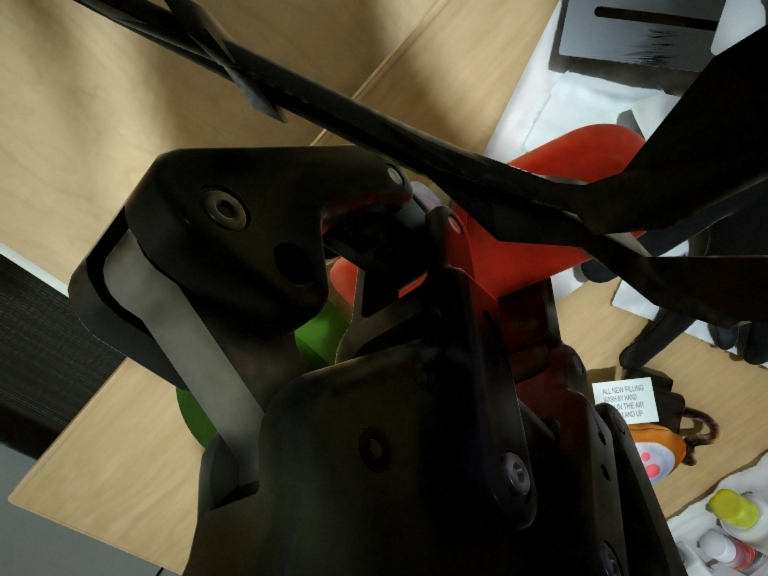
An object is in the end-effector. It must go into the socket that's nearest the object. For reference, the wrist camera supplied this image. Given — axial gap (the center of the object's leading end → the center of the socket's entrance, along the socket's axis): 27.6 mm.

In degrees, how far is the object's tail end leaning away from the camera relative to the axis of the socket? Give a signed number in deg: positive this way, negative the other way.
-3.7

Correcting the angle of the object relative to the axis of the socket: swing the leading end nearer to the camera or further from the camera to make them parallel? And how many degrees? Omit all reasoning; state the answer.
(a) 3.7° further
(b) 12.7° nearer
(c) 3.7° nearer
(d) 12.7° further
c

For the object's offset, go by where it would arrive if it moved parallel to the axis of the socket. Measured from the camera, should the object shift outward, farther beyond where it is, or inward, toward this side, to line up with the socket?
Inward

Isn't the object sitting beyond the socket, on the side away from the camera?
Yes

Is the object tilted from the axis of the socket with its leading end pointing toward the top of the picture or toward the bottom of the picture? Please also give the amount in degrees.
0.9° up

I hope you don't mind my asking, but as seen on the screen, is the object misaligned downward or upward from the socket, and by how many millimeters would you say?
Upward, 14.2 mm

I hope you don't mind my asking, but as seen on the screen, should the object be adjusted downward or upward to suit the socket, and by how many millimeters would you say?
Downward, 14.2 mm

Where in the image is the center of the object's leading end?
(366, 297)

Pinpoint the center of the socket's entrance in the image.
(296, 365)

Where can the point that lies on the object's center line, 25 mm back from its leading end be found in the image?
(406, 279)

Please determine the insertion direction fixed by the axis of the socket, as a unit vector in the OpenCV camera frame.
[-0.68, 0.33, 0.65]

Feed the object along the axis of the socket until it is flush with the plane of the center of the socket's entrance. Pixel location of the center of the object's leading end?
(328, 316)

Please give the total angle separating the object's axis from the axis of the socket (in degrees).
3.8

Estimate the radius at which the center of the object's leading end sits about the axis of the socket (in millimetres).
30.8
